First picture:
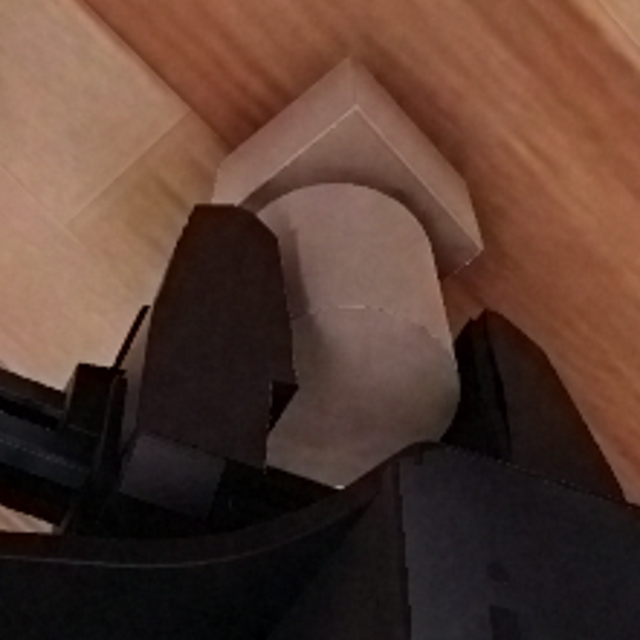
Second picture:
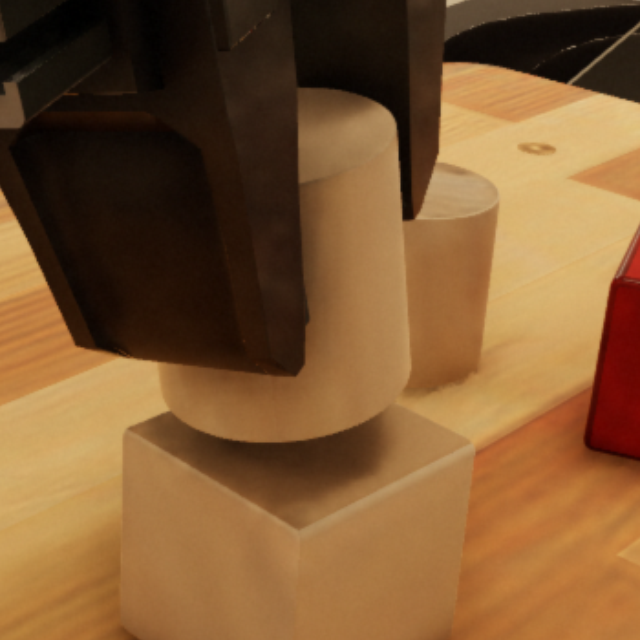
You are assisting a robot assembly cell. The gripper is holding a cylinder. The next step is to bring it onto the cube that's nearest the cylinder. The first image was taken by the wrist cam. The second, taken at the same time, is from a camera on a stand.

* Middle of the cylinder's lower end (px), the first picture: (332, 270)
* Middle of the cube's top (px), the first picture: (345, 240)
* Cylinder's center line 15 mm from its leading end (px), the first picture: (338, 332)
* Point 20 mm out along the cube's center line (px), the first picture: (347, 300)
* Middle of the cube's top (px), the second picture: (299, 432)
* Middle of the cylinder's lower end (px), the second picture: (285, 374)
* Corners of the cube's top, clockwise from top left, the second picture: (118, 424), (298, 352), (480, 440), (299, 532)
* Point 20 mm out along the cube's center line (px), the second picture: (309, 275)
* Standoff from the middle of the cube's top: 6.5 mm
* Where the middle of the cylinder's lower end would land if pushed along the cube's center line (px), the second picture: (282, 423)
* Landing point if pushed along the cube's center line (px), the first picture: (332, 251)
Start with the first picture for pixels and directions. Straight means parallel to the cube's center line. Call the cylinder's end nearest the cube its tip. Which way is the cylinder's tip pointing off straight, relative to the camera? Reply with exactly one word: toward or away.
toward
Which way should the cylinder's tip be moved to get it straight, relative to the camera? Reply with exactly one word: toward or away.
away
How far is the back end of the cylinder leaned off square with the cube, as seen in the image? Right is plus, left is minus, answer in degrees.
3°
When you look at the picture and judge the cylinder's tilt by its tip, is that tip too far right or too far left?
The tip is too far left.
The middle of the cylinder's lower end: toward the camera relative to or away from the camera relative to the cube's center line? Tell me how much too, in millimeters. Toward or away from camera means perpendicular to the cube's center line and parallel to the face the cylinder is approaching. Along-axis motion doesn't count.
1.8 mm away
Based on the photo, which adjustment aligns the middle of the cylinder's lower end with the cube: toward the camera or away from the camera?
Toward
